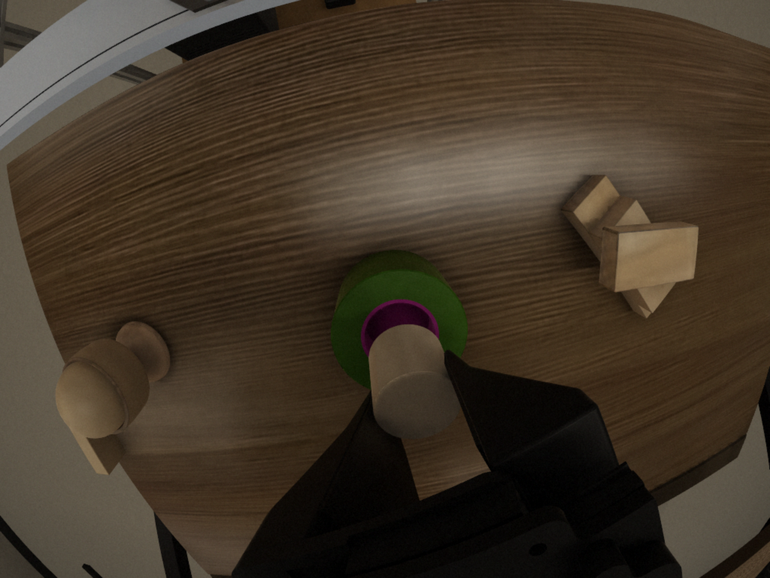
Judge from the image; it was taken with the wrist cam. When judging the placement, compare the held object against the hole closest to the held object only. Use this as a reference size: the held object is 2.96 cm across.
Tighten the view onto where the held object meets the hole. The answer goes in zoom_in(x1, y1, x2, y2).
zoom_in(280, 270, 470, 460)
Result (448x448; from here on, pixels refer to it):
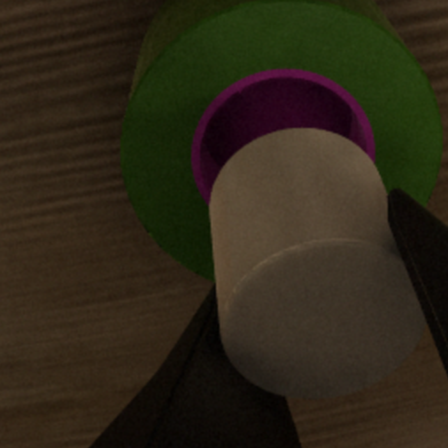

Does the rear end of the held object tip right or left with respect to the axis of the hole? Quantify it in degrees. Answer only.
right, 1 degree

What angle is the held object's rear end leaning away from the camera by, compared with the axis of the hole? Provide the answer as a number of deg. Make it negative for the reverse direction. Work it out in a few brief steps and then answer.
Leading end at (297, 204)
30 mm back along its center line: (325, 325)
If it were straight, that would be at (318, 307)
The difference has a component of 20.5 px away from the camera
At about 5.91 px/mm, that's 20.5 / 5.91 = 3.5 mm
Its rear end leans asin(3.5 / 30) = 7° that way, so its leading end points toward the camera
So: 7

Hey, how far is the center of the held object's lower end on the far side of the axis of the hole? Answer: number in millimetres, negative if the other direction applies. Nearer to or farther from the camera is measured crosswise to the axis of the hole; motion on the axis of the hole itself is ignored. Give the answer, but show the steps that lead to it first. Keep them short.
Leading end at (297, 204), hole at (284, 158)
Gap along the axis ≈ 17.4 mm
Pushed straight in, it lands at (288, 160)
Its miss has a component of 2.9 px away from the camera
Scale that way ≈ 4.95 px/mm
Offset = 2.9 / 4.95 = 0.6 mm
So: 0.6
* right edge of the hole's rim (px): (367, 140)
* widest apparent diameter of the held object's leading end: 174 px
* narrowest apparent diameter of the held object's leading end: 146 px
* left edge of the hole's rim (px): (199, 174)
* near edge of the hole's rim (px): (267, 78)
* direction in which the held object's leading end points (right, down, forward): [-0.08, -0.40, 0.91]
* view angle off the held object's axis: 35 degrees
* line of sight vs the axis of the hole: 25 degrees
